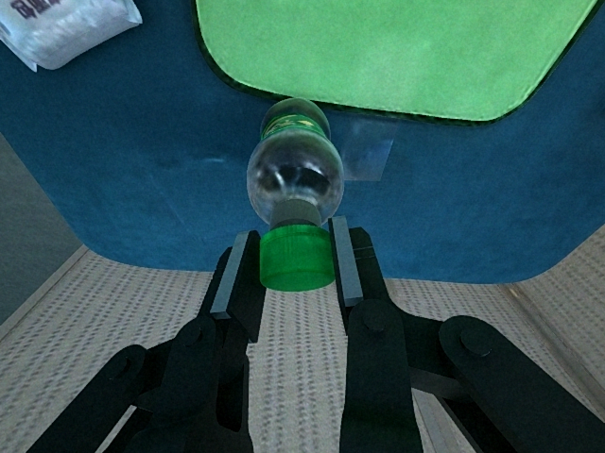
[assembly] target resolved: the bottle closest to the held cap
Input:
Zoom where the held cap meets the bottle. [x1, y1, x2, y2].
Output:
[240, 170, 370, 300]
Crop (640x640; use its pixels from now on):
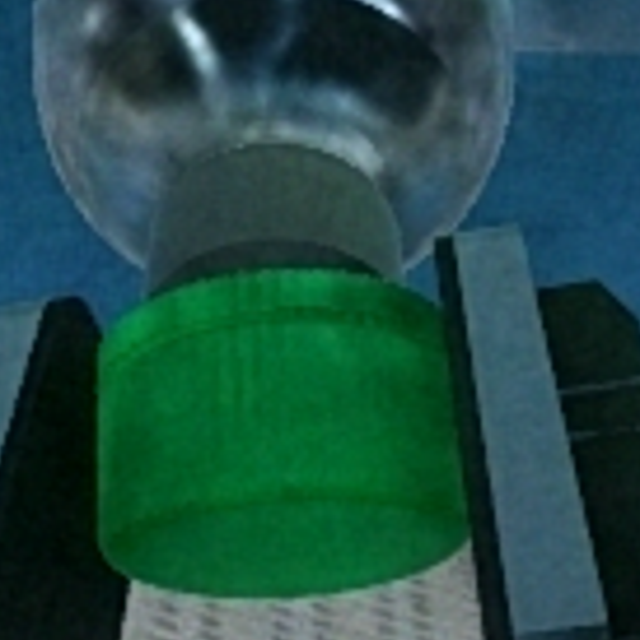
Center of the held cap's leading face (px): x=278, y=354
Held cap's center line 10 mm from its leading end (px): x=285, y=464
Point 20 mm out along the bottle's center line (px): x=275, y=516
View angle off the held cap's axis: 64.2°
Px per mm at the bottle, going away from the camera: 7.7
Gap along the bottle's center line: 7 mm
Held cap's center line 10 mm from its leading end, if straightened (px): x=279, y=441
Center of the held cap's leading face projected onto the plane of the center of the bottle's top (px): x=278, y=302
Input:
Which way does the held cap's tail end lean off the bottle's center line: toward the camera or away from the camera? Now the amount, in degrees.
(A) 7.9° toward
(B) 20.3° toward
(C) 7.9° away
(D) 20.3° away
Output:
D
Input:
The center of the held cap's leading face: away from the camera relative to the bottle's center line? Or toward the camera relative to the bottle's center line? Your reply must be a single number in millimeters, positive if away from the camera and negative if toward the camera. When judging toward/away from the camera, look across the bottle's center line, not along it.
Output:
-5
